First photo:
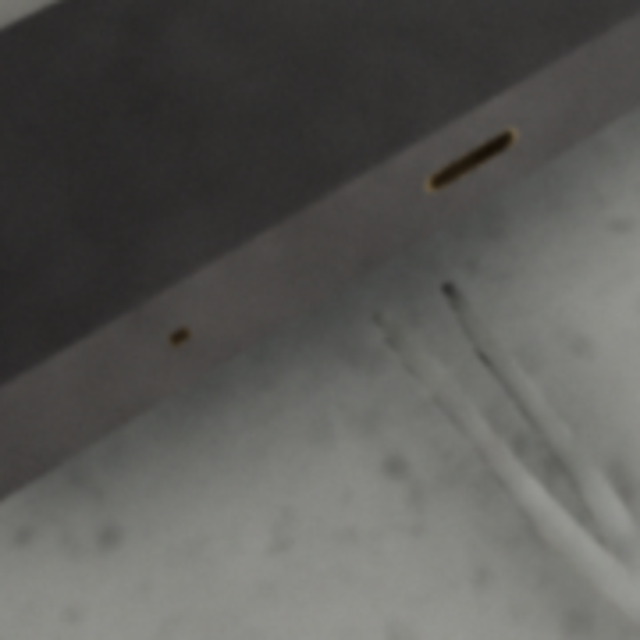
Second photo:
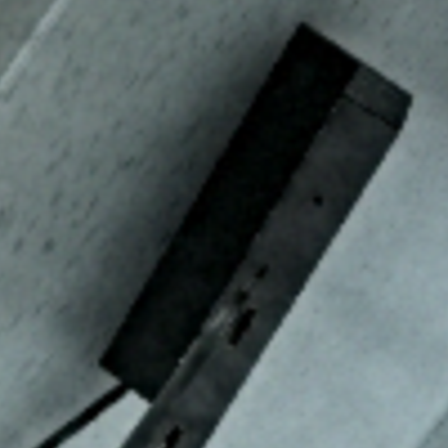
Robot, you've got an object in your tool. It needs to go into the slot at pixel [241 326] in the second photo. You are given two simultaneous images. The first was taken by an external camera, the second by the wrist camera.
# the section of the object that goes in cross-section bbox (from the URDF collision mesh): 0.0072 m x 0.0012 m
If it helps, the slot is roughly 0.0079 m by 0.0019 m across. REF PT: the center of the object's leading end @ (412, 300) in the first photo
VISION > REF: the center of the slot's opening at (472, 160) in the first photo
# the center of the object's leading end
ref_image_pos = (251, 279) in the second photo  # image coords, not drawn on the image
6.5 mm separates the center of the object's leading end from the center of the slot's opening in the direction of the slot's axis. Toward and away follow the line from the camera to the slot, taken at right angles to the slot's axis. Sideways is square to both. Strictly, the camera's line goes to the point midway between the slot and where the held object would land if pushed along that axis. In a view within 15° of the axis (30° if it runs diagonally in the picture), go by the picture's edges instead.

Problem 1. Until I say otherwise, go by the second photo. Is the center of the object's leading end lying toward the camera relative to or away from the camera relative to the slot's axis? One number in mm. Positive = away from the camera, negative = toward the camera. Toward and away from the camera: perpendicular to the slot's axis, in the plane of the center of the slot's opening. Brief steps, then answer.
The second photo: leading end at (251, 279), slot at (241, 326)
The first photo: leading end at (412, 300), slot at (472, 160)
Let g be the gap along the axis, d the offset away from the second photo's camera, and s the offset to the right in the second photo
s ≈ -2.2 mm
In the second photo it looks -7.5 mm out along the axis: 0.31 g + 0.95 d + 0.01 s = -7.5
In the first photo it looks 4.8 mm out along the axis: 0.79 g + 0.16 d - 0.59 s = 4.8
Solving: g = 6.5 mm, d = -10.0 mm
Answer: -10.0

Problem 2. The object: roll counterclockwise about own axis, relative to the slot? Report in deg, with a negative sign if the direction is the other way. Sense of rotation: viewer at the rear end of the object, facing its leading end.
-17

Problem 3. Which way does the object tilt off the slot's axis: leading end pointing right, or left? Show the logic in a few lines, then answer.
Leading end at (251, 279)
50 mm back along its center line: (190, 366)
If it were straight, that would be at (200, 371)
The difference has a component of 11.0 px left
At about 7.39 px/mm, that's 11.0 / 7.39 = 1.5 mm
Its rear end leans asin(1.5 / 50) = 2° that way, so its leading end points right
Answer: Right

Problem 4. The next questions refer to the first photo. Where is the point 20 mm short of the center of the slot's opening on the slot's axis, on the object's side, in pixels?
(619, 325)

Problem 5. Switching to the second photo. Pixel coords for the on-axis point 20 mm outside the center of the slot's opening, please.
(223, 361)

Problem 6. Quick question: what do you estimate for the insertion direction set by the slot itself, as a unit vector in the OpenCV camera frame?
[0.15, -0.31, 0.94]

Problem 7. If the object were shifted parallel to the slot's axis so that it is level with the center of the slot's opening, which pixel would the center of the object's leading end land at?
(257, 269)

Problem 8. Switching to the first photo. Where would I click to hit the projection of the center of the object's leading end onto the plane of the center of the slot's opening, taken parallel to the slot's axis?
(371, 246)

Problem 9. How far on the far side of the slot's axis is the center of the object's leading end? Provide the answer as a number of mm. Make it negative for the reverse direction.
0.1

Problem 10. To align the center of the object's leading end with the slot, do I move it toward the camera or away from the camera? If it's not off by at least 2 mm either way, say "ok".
ok
